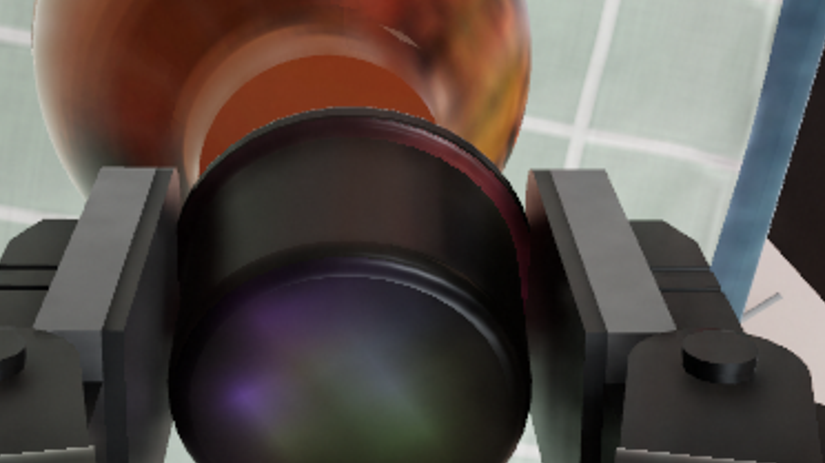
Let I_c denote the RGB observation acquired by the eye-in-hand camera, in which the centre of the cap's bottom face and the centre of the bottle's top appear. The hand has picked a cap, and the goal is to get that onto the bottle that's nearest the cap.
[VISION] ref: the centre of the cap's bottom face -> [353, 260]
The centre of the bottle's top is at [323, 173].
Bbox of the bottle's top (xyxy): [196, 54, 445, 288]
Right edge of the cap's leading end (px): [530, 224]
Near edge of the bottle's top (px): [287, 59]
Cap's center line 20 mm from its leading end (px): [349, 399]
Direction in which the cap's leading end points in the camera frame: [0.03, -0.47, 0.88]
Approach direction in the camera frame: [-0.12, -0.29, 0.95]
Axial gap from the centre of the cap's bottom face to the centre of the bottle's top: 22 mm
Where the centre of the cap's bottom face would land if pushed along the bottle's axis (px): [326, 174]

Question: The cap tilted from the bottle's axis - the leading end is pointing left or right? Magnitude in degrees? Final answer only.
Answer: Right, 11°

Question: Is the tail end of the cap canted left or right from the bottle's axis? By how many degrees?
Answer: Left, 11°

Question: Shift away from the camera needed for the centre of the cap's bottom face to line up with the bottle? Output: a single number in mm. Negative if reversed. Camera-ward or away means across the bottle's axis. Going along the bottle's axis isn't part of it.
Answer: 0

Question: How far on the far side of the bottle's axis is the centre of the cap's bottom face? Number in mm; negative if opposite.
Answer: 0

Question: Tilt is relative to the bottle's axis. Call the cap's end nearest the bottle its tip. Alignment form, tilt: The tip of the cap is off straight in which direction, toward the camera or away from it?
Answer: The tip is off straight by 8° toward the camera.

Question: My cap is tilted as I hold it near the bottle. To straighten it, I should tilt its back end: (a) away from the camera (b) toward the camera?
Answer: b
